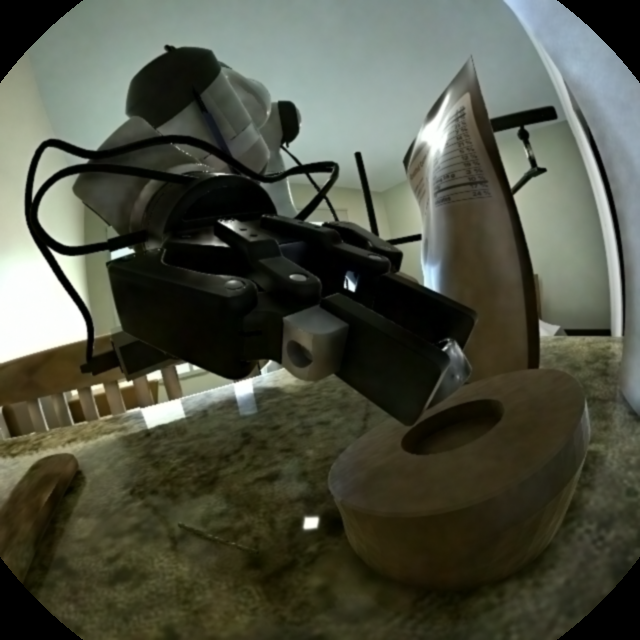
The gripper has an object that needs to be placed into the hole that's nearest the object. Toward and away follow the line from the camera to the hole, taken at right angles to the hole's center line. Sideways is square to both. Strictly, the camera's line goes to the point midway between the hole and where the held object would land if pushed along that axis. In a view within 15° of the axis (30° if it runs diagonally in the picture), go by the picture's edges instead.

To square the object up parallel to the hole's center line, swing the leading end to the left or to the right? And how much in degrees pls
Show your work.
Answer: Leading end at (433, 390)
10 mm back along its center line: (417, 364)
If it were straight, that would be at (422, 361)
The difference has a component of 5.4 px to the left
At about 3.2 px/mm, that's 5.4 / 3.2 = 1.7 mm
Its tail end leans asin(1.7 / 10) = 10° that way, so its leading end points to the right
So: 10° left

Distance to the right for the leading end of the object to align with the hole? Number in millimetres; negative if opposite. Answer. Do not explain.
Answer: 2.1

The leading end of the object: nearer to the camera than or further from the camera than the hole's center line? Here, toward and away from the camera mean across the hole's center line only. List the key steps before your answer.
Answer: Leading end at (433, 390), hole at (452, 424)
Gap along the axis ≈ 10.9 mm
Pushed straight in, it lands at (443, 421)
Its miss has a component of 6.4 px further from the camera
Scale that way ≈ 1.11 px/mm
Offset = 6.4 / 1.11 = 5.8 mm
So: Further

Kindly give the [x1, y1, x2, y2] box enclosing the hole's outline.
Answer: [400, 399, 504, 454]

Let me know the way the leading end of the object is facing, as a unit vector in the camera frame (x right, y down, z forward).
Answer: [0.52, 0.84, -0.15]

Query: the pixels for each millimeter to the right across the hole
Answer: 3.3

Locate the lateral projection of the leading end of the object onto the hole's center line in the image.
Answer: (441, 392)
